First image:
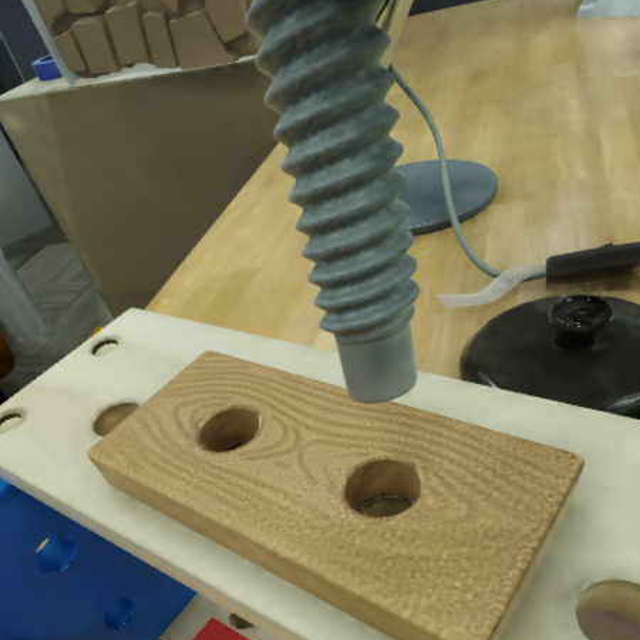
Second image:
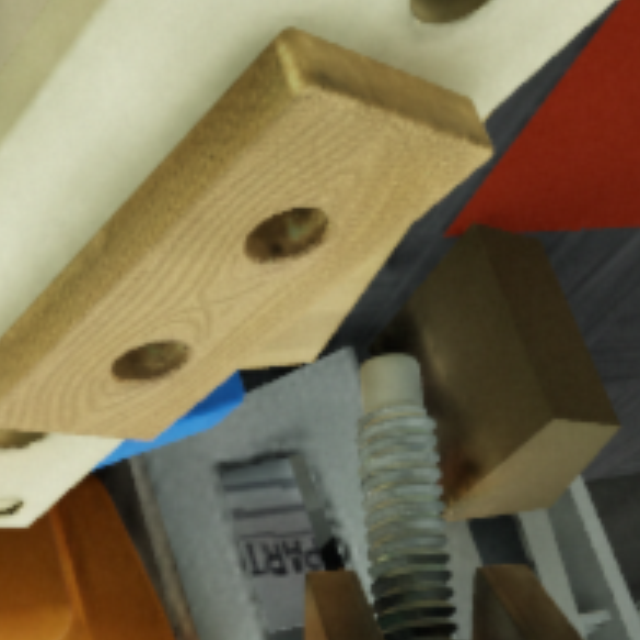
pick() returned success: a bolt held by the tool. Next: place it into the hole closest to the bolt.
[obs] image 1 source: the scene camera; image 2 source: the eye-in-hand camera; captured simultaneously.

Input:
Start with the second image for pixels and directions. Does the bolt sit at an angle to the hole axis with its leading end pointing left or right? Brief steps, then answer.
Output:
Leading end at (389, 364)
30 mm back along its center line: (409, 567)
If it were straight, that would be at (460, 556)
The difference has a component of 52.2 px left
At about 7.48 px/mm, that's 52.2 / 7.48 = 7.0 mm
Its tail end leans asin(7.0 / 30) = 13° that way, so its leading end points right
So: Right
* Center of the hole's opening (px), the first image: (382, 485)
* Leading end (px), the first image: (382, 388)
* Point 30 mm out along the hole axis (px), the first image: (361, 321)
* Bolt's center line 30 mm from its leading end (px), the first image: (323, 56)
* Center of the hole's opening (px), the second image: (287, 236)
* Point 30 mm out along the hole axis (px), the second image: (350, 410)
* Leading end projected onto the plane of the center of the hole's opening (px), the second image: (334, 220)
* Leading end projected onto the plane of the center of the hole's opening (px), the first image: (396, 517)
